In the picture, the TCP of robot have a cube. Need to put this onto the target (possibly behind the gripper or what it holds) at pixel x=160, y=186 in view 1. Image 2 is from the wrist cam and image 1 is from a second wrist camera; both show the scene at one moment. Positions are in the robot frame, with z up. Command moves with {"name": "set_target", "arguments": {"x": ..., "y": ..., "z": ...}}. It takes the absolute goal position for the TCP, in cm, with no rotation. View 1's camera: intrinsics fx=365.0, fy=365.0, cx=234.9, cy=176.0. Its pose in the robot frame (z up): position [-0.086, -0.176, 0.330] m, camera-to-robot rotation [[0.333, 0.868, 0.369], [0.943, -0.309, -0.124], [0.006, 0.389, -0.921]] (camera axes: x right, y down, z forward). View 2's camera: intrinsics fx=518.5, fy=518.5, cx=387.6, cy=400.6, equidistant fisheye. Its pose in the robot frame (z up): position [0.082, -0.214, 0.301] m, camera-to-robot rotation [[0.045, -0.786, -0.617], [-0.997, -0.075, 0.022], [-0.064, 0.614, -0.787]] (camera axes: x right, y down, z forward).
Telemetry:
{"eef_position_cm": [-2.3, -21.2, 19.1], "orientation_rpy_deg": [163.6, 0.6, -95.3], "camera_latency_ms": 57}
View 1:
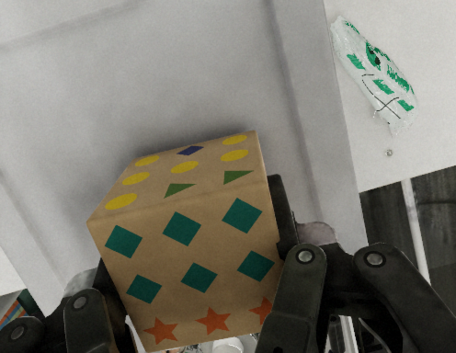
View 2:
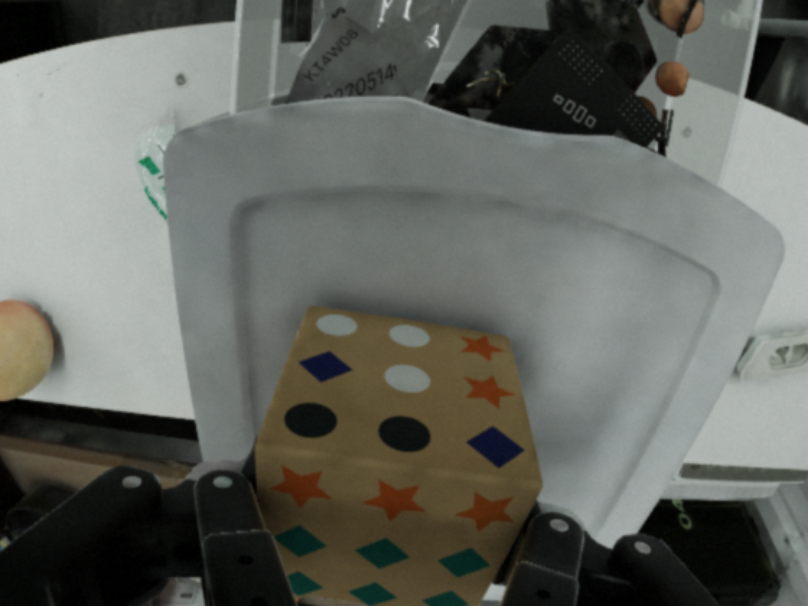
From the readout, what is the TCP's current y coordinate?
-21.2

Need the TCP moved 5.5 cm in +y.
{"name": "set_target", "arguments": {"x": -2.3, "y": -15.7, "z": 19.1}}

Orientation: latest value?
[163.6, 0.6, -95.3]
